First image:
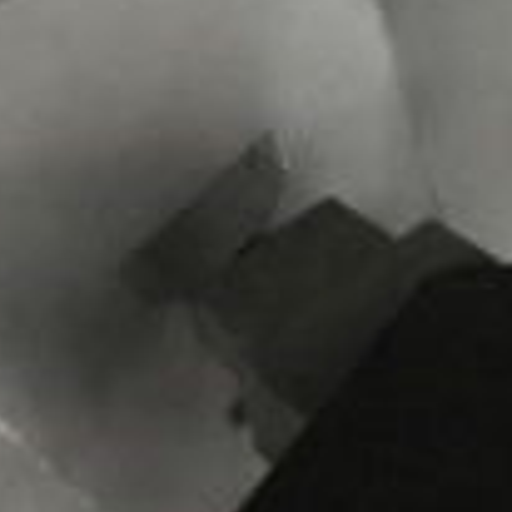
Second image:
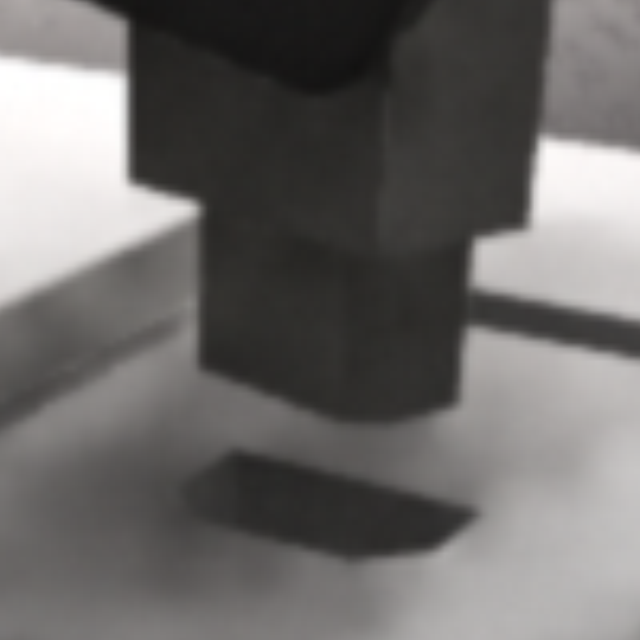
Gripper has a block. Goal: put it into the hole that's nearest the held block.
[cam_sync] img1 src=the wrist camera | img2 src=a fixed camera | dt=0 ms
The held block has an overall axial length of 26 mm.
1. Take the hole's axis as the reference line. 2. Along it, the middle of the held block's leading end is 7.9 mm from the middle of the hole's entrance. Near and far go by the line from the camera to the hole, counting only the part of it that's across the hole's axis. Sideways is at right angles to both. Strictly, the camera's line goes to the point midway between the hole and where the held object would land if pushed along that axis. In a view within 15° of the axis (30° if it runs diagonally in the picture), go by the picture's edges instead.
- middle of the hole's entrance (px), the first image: [213, 229]
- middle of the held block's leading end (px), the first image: [266, 274]
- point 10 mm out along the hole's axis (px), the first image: [284, 288]
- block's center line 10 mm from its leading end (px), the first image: [341, 332]
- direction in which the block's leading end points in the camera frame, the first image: [-0.65, -0.44, 0.62]
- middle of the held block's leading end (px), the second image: [315, 382]
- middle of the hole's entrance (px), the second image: [314, 506]
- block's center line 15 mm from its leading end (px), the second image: [328, 117]
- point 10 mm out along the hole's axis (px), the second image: [314, 350]
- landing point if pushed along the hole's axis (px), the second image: [315, 503]
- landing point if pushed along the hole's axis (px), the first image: [210, 228]
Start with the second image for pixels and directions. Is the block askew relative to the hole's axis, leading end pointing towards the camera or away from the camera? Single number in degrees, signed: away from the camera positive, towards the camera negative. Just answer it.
-4
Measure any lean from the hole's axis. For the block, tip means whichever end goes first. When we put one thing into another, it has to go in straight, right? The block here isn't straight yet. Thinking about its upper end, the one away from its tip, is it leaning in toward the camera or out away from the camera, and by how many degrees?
Out away from the camera, 4 degrees.
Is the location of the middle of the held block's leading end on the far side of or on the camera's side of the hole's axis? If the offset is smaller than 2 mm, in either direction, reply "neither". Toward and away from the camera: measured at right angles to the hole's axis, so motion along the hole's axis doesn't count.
neither
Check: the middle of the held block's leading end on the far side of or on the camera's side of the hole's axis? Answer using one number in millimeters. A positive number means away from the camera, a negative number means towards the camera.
0
